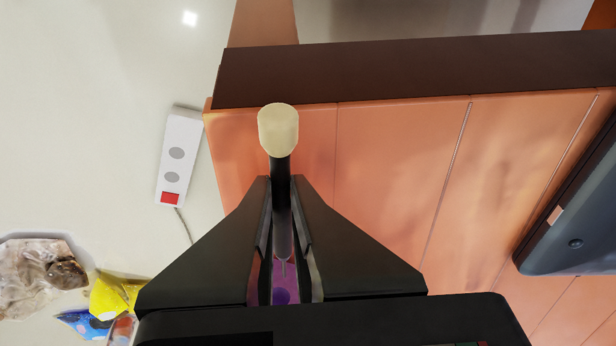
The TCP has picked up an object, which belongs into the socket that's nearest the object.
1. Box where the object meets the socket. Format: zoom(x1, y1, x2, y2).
zoom(230, 220, 330, 320)
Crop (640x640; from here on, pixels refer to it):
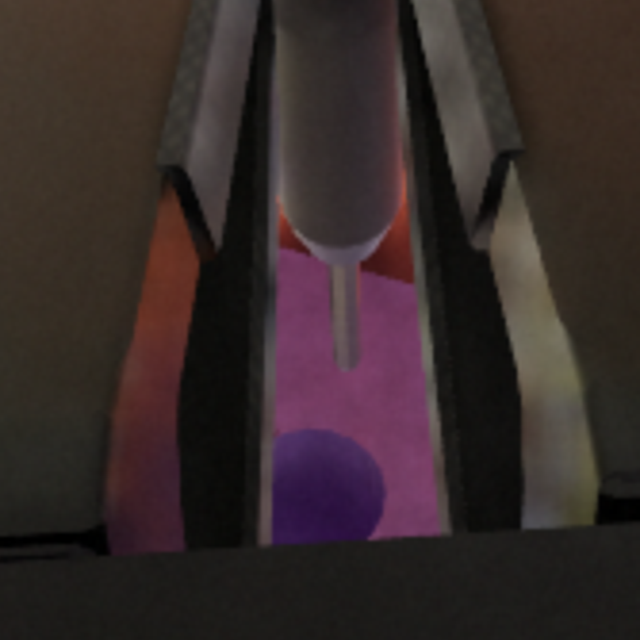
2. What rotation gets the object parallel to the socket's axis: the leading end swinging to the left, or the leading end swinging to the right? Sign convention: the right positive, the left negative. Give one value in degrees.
0
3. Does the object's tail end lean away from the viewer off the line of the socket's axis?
no
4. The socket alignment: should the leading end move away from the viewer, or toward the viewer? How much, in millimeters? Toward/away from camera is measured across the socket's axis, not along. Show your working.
Leading end at [348, 371], socket at [308, 496]
Gap along the axis ≈ 14.1 mm
Pushed straight in, it lands at [351, 465]
Its miss has a component of 28.5 px away from the viewer
Scale that way ≈ 10.38 px/mm
Offset = 28.5 / 10.38 = 2.7 mm
Answer: 2.7 mm toward
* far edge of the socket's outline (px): [306, 428]
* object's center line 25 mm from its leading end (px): [342, 219]
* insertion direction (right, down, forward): [-0.02, 0.76, 0.65]
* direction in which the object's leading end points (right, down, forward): [-0.03, 0.66, 0.75]
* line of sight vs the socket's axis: 31°
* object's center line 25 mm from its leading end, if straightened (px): [342, 180]
